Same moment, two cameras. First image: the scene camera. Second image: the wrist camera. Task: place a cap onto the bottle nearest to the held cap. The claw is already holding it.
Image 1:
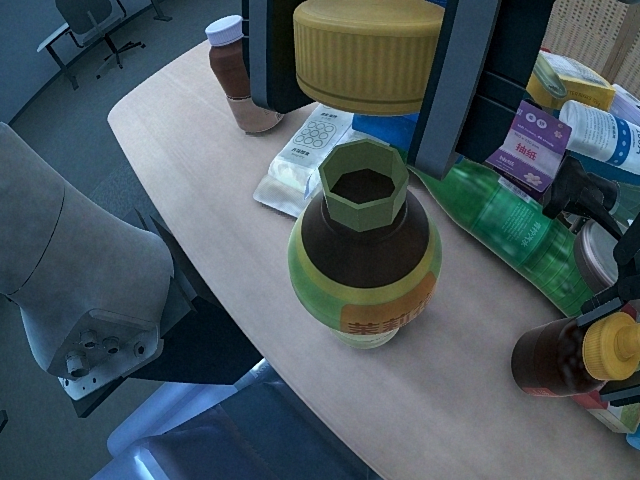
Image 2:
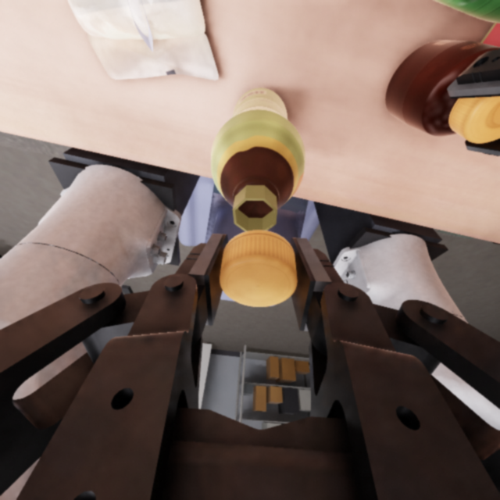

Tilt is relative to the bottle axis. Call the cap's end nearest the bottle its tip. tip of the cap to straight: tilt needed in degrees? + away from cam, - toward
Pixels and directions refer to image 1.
+7°
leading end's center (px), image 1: [373, 77]
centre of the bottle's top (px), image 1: [362, 170]
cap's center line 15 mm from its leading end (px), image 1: [375, 11]
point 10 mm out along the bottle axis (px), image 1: [361, 146]
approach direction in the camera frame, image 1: [0.14, 0.44, 0.89]
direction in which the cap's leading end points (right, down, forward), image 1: [0.07, 0.54, 0.84]
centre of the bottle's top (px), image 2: [254, 217]
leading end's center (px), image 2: [258, 257]
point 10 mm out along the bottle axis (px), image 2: [254, 229]
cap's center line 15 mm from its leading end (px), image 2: [257, 283]
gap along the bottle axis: 31.2 mm
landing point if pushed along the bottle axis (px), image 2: [259, 214]
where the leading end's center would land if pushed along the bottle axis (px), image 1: [374, 169]
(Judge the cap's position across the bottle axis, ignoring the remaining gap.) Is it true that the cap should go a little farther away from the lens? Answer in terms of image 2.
Yes
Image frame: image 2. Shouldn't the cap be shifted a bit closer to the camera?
No
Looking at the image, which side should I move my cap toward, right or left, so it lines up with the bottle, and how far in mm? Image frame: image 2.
Left, 2.8 mm
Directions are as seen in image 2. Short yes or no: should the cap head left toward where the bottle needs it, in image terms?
Yes
